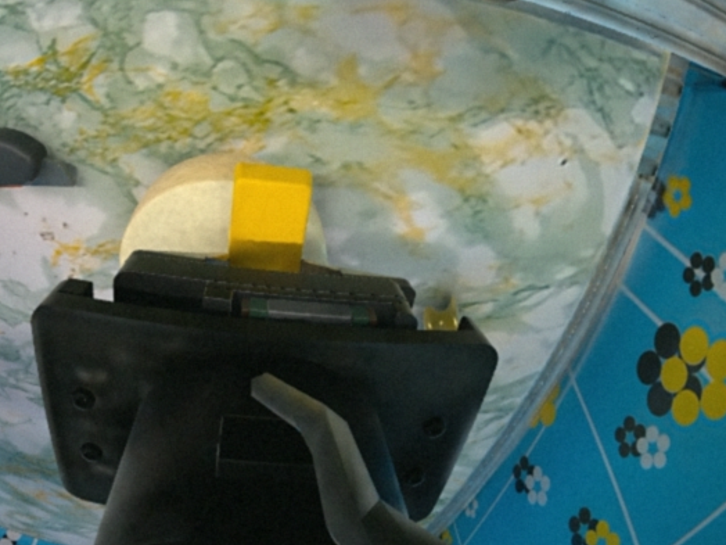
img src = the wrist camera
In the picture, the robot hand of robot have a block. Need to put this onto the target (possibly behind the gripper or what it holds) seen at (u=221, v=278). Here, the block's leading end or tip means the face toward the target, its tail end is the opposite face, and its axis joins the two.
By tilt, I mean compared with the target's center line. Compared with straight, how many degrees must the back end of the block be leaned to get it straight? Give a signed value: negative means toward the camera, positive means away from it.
+3°
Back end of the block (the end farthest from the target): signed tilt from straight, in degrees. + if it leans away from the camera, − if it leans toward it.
-3°
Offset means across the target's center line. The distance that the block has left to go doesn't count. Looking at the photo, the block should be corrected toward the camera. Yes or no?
No
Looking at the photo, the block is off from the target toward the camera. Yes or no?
Yes
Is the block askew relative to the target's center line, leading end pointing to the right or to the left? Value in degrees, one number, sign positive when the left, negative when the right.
0
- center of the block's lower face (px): (261, 267)
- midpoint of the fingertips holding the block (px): (261, 273)
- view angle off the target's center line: 37°
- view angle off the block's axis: 32°
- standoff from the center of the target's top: 14.6 mm
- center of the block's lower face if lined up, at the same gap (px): (218, 297)
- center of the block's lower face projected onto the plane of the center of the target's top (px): (262, 249)
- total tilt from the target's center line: 3°
